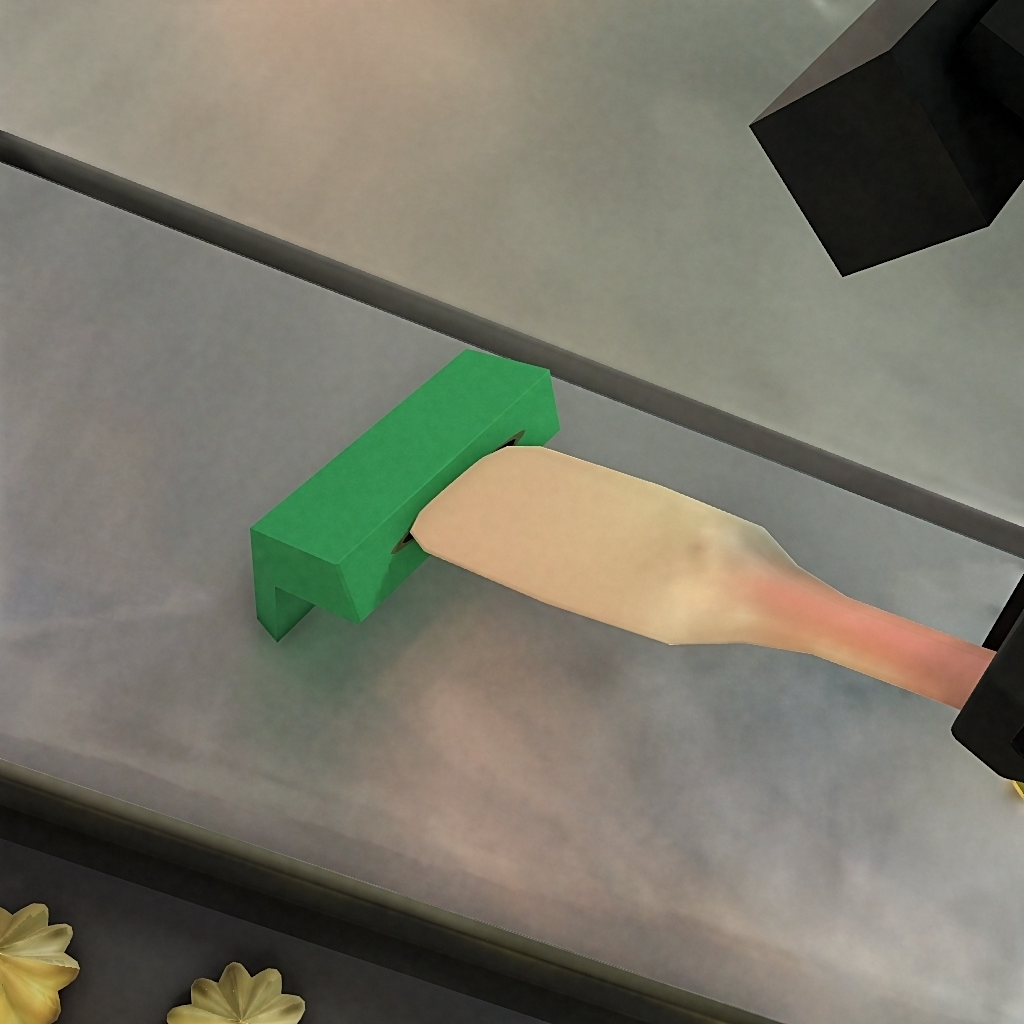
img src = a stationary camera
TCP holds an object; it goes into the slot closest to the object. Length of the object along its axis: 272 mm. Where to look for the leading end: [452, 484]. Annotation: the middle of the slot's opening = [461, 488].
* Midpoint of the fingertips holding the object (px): [993, 709]
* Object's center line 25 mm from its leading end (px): [522, 510]
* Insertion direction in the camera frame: [-0.79, -0.27, 0.55]
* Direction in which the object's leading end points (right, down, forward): [-0.77, -0.29, 0.57]

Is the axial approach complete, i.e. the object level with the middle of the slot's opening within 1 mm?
Yes
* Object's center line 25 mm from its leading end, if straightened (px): [524, 508]
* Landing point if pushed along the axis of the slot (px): [451, 483]
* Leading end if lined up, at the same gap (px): [462, 489]

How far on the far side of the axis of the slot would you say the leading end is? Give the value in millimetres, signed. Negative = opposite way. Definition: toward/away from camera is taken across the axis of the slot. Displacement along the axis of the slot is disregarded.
-5.4

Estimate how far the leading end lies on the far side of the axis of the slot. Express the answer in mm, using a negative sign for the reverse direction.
-5.4

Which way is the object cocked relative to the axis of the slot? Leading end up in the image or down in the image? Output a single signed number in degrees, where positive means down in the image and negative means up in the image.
-1

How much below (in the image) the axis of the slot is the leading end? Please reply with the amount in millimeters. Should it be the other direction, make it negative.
-0.4

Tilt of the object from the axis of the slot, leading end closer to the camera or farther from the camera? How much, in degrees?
1° farther
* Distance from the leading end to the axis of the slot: 5.4 mm
